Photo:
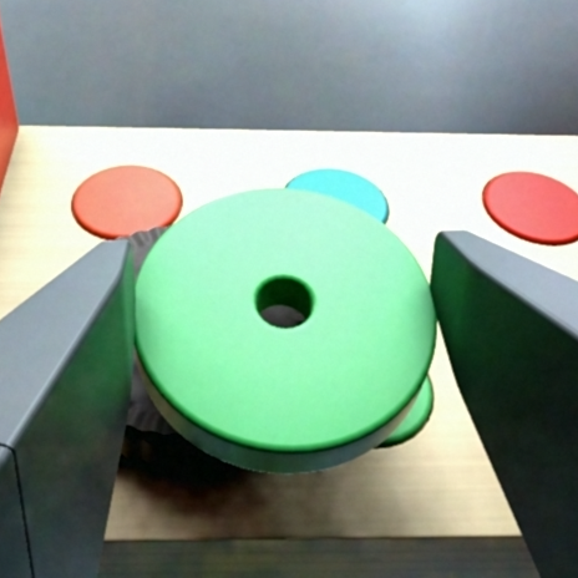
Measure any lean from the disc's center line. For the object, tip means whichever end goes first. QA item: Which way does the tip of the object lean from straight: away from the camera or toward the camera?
The tip leans 7° away from the camera.
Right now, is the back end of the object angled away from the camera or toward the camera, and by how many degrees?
Toward the camera, 7 degrees
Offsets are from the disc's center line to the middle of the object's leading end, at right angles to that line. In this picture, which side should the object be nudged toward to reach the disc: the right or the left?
It should be nudged toward the left.
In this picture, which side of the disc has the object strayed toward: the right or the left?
It has strayed toward the right.
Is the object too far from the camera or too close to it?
Too close to the camera, by 8.4 mm.
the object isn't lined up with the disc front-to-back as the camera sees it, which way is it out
forward, toward the camera
